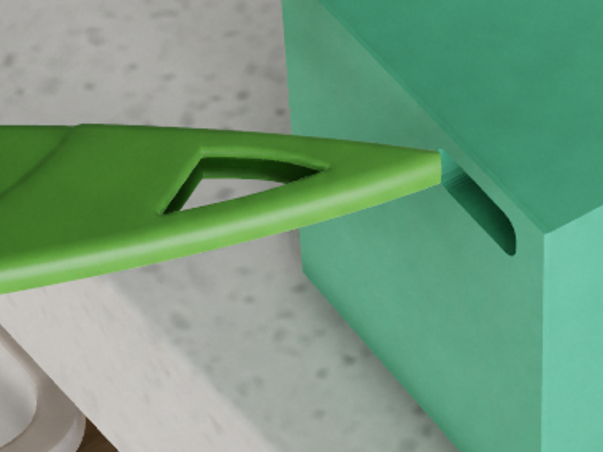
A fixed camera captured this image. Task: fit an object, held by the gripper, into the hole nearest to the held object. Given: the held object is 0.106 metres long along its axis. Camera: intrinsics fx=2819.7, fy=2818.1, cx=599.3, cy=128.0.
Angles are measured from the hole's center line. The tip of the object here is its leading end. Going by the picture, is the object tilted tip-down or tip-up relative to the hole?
tip-down
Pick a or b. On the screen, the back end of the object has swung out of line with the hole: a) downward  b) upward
b
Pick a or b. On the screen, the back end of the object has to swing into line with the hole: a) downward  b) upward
a
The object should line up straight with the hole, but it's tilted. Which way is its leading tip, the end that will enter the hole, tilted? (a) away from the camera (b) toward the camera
b
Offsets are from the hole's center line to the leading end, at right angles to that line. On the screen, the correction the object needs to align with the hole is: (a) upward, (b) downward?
(b) downward
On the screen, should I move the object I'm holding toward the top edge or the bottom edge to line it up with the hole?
bottom
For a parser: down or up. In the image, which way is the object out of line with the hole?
up
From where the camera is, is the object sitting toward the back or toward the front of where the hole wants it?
front
